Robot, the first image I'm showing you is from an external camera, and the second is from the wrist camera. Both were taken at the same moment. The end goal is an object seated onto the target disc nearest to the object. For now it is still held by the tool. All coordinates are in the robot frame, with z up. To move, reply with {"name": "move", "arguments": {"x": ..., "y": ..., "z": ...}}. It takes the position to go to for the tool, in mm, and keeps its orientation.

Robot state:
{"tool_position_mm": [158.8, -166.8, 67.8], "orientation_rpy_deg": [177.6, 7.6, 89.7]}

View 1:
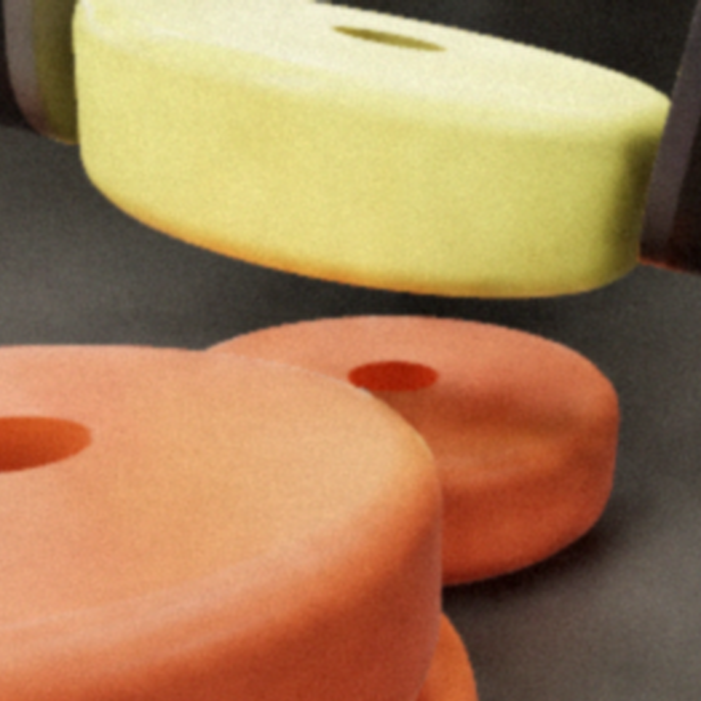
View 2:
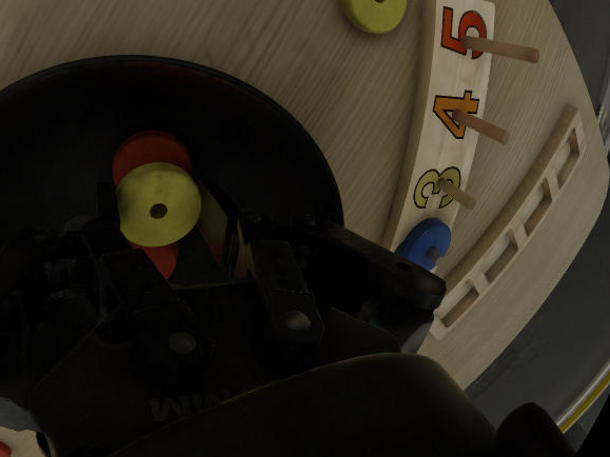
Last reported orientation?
[177.6, 7.6, 89.7]
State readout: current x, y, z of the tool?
[158.8, -166.8, 67.8]
